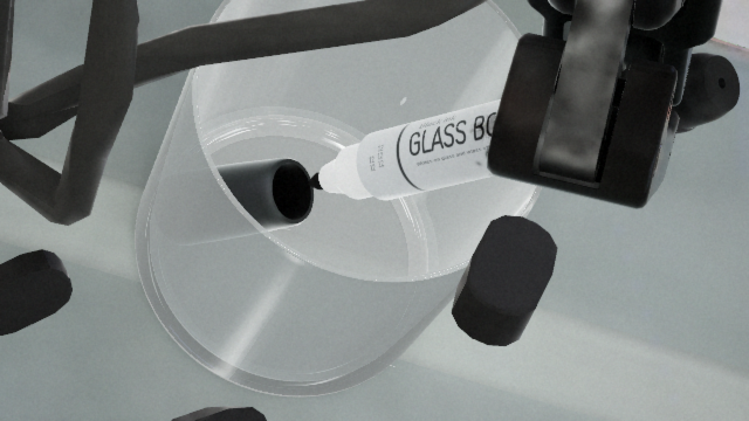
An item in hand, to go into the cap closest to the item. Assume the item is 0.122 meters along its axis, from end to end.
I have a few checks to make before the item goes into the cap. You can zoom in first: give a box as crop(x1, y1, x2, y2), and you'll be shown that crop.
crop(210, 80, 410, 280)
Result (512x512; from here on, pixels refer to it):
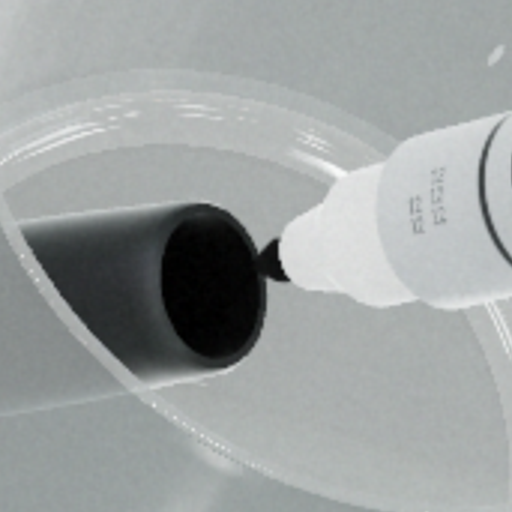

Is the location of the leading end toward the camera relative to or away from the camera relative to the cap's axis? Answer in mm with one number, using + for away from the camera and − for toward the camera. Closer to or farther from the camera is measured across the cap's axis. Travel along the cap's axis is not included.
-1.2

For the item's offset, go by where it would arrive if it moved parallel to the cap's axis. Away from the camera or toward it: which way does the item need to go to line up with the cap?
away

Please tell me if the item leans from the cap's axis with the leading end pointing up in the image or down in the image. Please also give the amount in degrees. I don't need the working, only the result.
down, 3 degrees

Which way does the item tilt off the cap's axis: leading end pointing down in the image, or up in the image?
down

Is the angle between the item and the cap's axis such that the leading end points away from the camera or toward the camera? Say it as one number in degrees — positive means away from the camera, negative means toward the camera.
+5

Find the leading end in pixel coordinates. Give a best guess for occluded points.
[258, 266]

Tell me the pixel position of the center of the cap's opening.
[210, 286]

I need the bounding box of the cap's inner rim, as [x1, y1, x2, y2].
[160, 213, 259, 358]

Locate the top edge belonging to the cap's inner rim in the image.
[198, 213]

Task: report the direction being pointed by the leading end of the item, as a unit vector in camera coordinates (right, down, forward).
[-0.68, 0.15, 0.71]

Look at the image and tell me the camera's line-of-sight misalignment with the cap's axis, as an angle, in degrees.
48 degrees

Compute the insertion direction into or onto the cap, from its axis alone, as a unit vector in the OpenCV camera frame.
[-0.75, 0.11, 0.65]

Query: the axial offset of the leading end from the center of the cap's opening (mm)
7.2 mm

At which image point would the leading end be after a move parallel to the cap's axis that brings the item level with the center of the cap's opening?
[199, 275]

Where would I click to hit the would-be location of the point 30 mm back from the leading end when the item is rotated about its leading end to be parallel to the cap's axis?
[510, 224]
